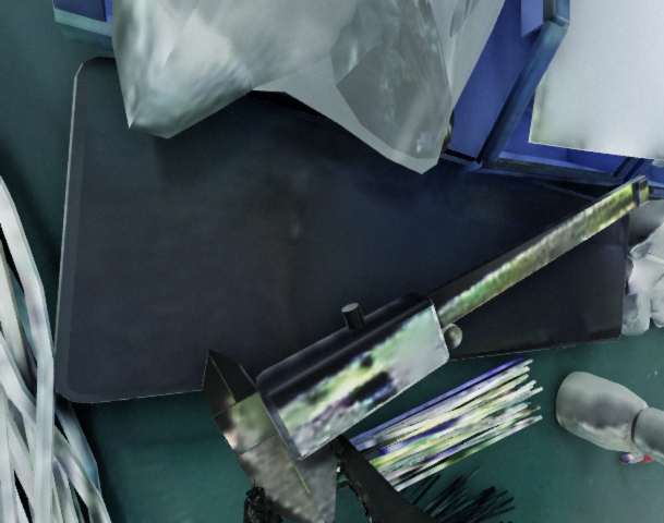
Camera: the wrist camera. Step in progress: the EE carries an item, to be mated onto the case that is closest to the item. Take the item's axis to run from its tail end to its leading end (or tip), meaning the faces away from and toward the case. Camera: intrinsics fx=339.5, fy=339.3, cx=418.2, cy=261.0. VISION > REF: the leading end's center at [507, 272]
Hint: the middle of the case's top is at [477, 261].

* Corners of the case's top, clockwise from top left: [78, 45], [632, 208], [622, 340], [50, 409]
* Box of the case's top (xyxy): [50, 45, 632, 409]
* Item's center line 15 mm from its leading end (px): [532, 278]
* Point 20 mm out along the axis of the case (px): [507, 263]
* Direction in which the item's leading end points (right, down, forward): [-0.52, -0.13, 0.85]
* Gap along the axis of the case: 21 mm
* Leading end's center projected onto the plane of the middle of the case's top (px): [476, 269]

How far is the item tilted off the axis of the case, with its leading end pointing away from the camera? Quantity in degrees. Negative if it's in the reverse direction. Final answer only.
1
